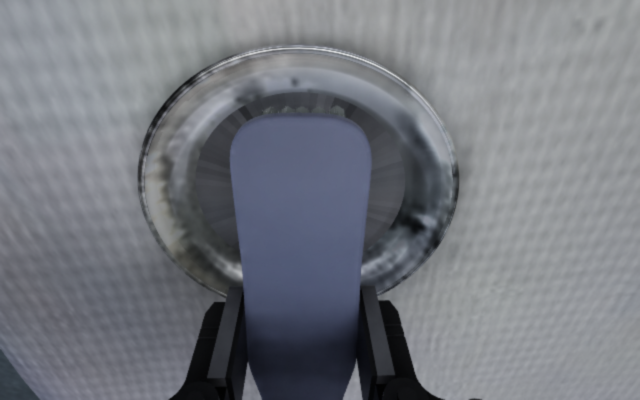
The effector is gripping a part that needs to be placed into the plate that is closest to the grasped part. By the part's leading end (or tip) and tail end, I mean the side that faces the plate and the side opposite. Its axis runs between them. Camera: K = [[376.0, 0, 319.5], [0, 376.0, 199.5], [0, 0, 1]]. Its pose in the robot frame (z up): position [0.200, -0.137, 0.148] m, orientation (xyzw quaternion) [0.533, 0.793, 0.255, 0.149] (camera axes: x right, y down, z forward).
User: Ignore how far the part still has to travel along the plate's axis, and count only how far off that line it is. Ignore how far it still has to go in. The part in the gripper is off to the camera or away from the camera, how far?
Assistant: To the camera, 7.2 mm.
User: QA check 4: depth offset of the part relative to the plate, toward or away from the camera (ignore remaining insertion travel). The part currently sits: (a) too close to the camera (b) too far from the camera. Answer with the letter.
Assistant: a
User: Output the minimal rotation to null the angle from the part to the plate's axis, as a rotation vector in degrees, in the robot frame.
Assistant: [-3, 7, 0]
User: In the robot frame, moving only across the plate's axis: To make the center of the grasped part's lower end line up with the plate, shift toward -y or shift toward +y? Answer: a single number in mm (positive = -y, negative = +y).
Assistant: -1.6
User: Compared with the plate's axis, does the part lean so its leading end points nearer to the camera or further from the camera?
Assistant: Further
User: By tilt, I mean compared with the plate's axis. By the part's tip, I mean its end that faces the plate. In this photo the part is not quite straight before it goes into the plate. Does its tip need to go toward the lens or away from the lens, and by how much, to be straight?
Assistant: Toward the lens, 8°
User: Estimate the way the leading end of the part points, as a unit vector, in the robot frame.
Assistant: [0.13, 0.06, -0.99]
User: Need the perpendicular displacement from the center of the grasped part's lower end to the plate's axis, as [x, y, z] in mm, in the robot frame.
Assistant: [7.1, 1.6, 0.0]
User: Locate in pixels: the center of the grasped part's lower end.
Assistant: [303, 222]
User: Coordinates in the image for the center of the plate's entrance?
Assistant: [300, 210]
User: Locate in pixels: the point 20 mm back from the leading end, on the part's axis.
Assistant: [303, 252]
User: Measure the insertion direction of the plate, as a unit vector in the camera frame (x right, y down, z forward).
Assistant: [-0.04, -0.56, 0.83]
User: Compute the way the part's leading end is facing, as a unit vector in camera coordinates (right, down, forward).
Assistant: [-0.03, -0.44, 0.90]
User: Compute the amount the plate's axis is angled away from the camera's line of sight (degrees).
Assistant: 36
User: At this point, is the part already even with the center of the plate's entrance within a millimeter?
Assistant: No
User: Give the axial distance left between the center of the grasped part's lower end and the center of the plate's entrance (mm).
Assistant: 17.7
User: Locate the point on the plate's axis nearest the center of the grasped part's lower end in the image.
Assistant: [300, 237]
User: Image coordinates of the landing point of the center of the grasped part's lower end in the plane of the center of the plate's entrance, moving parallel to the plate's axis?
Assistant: [303, 196]
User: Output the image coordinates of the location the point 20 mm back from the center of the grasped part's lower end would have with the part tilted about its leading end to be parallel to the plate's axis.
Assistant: [303, 258]
